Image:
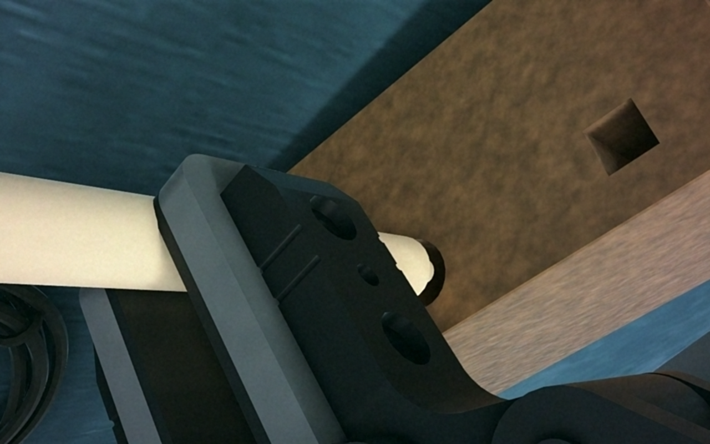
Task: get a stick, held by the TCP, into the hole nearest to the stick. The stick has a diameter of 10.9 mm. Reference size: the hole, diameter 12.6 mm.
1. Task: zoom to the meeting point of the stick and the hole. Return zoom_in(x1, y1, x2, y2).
zoom_in(360, 190, 520, 350)
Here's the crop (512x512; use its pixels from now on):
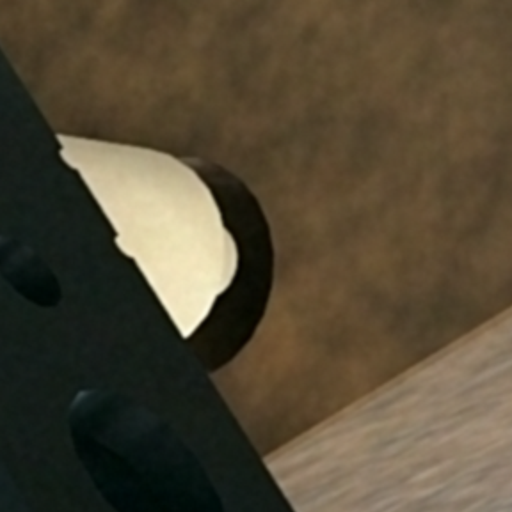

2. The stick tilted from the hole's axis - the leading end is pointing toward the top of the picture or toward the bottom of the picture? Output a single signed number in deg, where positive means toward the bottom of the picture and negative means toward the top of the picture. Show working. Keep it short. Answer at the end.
Leading end at (208, 260)
10 mm back along its center line: (101, 248)
If it were straight, that would be at (102, 239)
The difference has a component of 9.6 px toward the bottom of the picture
At about 19.32 px/mm, that's 9.6 / 19.32 = 0.5 mm
Its back end leans asin(0.5 / 10) = 3° that way, so its leading end points toward the top of the picture
Answer: -3

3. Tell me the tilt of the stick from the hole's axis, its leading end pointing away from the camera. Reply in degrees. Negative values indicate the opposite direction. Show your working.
If it were straight, the stick would be seen about 34° from end-on
It's seen about 34° from end-on
Its back end leans 34 - 34 = 0°
Answer: 0

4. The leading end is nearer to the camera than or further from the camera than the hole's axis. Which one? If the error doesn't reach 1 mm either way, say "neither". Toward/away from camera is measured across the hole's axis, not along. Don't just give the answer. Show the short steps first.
Leading end at (208, 260), hole at (177, 269)
Gap along the axis ≈ 1.4 mm
Pushed straight in, it lands at (222, 262)
Its miss has a component of 43.0 px nearer to the camera
Scale that way ≈ 14.99 px/mm
Offset = 43.0 / 14.99 = 2.9 mm
Answer: Nearer

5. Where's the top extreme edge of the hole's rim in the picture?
(198, 158)

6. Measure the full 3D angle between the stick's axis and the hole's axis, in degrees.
3 degrees
